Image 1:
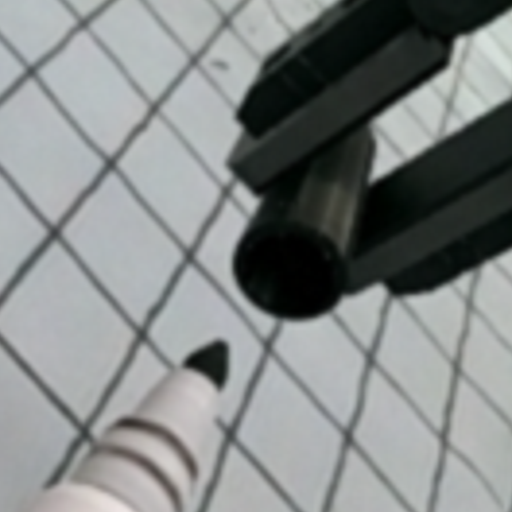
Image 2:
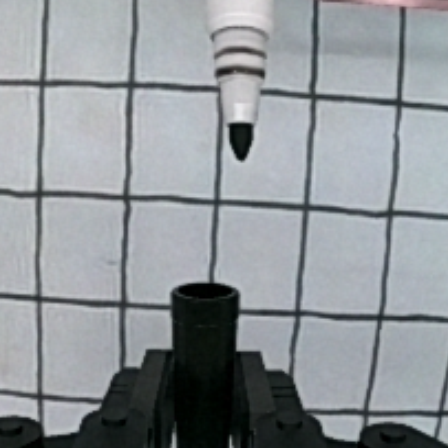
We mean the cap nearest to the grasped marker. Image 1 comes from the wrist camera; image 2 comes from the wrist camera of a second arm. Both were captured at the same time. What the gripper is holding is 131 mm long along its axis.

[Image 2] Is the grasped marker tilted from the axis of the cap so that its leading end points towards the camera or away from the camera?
Towards
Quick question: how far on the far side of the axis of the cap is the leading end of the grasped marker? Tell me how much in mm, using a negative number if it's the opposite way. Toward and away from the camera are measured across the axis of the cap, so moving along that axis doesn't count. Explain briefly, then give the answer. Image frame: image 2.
Image 2: leading end at [241, 161], cap at [205, 290]
Image 1: leading end at [223, 343], cap at [288, 273]
Let g be the gap along the axis, d the offset away from image 2's camera, and s the offset to the right in image 2
s ≈ 7.6 mm
In image 2 it looks 28.2 mm out along the axis: 0.96 g + 0.27 d - 0.01 s = 28.2
In image 1 it looks -4.3 mm across the axis (right is positive): -0.56 d - 0.83 s = -4.3
Solving: g = 30.5 mm, d = -3.6 mm
So: -3.6
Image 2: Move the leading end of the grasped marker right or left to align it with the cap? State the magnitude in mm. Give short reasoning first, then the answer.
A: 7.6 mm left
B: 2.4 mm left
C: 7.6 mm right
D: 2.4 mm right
Leading end at [241, 161], cap at [205, 290]
Gap along the axis ≈ 30.3 mm
Pushed straight in, it lands at [238, 295]
Its miss has a component of 33.2 px right
Scale that way ≈ 4.38 px/mm
Offset = 33.2 / 4.38 = 7.6 mm
So: A
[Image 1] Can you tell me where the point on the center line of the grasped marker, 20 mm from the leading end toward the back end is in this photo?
[145, 465]
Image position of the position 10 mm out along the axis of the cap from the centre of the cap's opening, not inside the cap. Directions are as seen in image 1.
[274, 311]
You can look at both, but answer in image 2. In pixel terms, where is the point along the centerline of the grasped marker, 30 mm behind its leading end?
[239, 34]
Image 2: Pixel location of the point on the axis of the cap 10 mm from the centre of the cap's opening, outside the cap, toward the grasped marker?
[205, 248]
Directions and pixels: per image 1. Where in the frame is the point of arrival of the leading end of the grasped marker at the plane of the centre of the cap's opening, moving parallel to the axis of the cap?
[272, 222]
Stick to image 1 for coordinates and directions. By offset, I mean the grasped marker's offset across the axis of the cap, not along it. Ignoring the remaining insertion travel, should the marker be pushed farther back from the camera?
Yes.
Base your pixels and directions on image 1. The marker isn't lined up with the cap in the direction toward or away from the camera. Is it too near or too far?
Too near
